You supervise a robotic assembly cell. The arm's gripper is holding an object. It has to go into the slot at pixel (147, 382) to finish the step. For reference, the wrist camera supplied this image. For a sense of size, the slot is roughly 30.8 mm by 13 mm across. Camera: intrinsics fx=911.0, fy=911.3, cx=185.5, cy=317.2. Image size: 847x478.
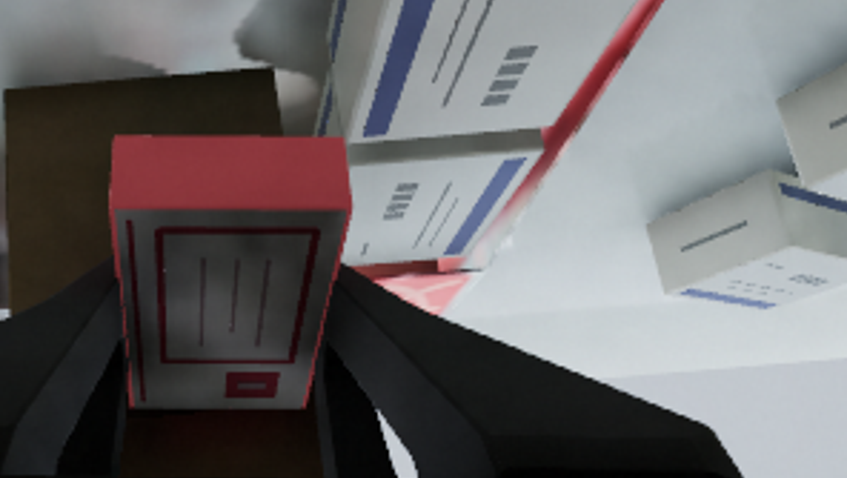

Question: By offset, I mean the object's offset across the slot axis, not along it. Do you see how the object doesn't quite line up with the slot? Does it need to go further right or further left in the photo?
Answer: It needs to go further left.

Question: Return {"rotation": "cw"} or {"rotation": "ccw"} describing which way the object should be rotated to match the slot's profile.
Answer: {"rotation": "ccw"}

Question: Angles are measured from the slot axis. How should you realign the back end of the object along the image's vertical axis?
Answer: Tilt it down

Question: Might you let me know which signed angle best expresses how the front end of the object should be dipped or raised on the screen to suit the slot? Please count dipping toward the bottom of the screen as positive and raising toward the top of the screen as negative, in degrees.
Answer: -14°
